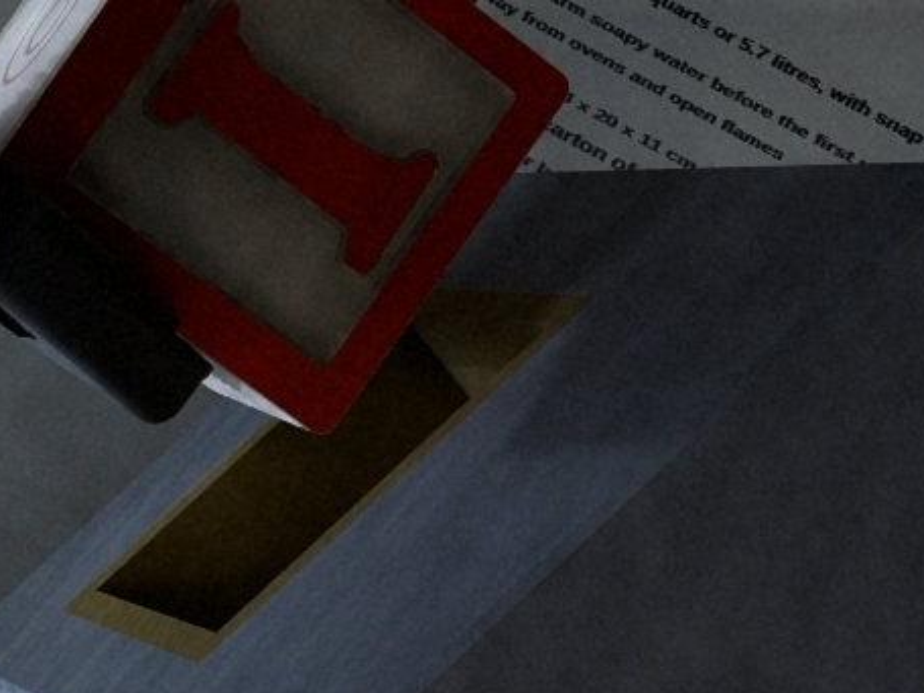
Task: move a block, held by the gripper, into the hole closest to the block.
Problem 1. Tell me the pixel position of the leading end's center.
(391, 249)

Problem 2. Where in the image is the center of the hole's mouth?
(313, 462)

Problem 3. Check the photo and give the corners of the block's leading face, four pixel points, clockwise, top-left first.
(450, 75), (577, 84), (325, 441), (223, 398)

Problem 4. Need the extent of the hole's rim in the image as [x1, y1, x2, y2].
[95, 310, 553, 633]

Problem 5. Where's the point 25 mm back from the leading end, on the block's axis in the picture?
(112, 40)

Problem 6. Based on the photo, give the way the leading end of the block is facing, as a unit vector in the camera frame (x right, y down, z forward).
[0.79, 0.55, 0.26]

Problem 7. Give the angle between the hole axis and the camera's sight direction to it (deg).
76°

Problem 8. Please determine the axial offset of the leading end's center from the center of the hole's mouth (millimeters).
7.3 mm

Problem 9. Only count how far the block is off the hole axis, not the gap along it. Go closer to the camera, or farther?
Closer.

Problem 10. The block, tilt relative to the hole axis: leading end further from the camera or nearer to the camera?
Further

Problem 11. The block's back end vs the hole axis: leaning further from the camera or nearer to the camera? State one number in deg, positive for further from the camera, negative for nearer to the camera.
-2

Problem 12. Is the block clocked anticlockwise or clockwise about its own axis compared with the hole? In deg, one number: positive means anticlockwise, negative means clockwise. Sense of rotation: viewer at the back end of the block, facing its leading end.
-4

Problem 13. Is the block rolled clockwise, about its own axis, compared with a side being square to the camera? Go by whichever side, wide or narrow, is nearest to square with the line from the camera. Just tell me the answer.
No

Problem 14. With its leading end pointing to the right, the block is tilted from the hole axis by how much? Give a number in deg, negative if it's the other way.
14

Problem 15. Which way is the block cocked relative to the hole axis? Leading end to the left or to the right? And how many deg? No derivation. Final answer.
Right, 14°

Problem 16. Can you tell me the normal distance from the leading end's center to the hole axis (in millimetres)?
14.4 mm

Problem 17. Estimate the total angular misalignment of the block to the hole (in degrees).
14°
